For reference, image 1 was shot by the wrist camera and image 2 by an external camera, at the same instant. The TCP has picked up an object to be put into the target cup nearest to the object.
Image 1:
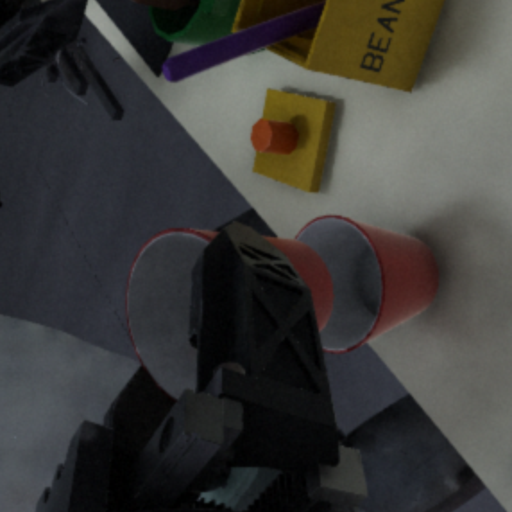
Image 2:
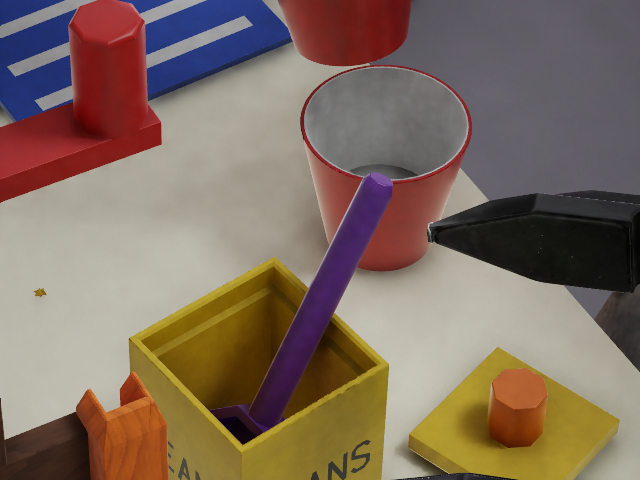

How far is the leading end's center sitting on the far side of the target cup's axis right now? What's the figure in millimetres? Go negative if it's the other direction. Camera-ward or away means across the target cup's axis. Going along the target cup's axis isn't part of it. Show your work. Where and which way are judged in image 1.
Image 1: leading end at [290, 290], target cup at [330, 284]
Image 2: leading end at [350, 35], target cup at [386, 122]
Let g be the gap along the axis, d the offset away from image 1's camera, and s the offset downward in image 1
s ≈ 0.4 mm
In image 1 it looks 13.6 mm out along the axis: 0.69 g + 0.73 d = 13.6
In image 2 it looks -12.3 mm across the axis (right is positive): 0.98 d + 0.18 s = -12.3
Solving: g = 33.1 mm, d = -12.6 mm
So: -12.6

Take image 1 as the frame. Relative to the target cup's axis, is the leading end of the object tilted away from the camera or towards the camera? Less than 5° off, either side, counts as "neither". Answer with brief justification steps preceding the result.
If it were straight, the object would be seen about 47° from end-on
It's seen about 38° from end-on
Its back end leans 47 - 38 = 9° towards the camera, so its leading end points away from the camera
So: away

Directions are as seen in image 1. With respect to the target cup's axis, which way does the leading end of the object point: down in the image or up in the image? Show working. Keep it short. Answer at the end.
Leading end at [290, 290]
50 mm back along its center line: [186, 322]
If it were straight, that would be at [165, 301]
The difference has a component of 22.4 px down in the image
At about 3.48 px/mm, that's 22.4 / 3.48 = 6.4 mm
Its back end leans asin(6.4 / 50) = 7° that way, so its leading end points up in the image
So: up
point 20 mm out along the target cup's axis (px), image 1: [293, 288]
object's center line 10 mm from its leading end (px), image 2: [347, 7]
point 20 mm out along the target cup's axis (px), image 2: [389, 75]
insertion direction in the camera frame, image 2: [-0.02, 0.69, 0.72]
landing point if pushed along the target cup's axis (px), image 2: [347, 114]
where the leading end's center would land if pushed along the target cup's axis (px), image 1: [354, 283]
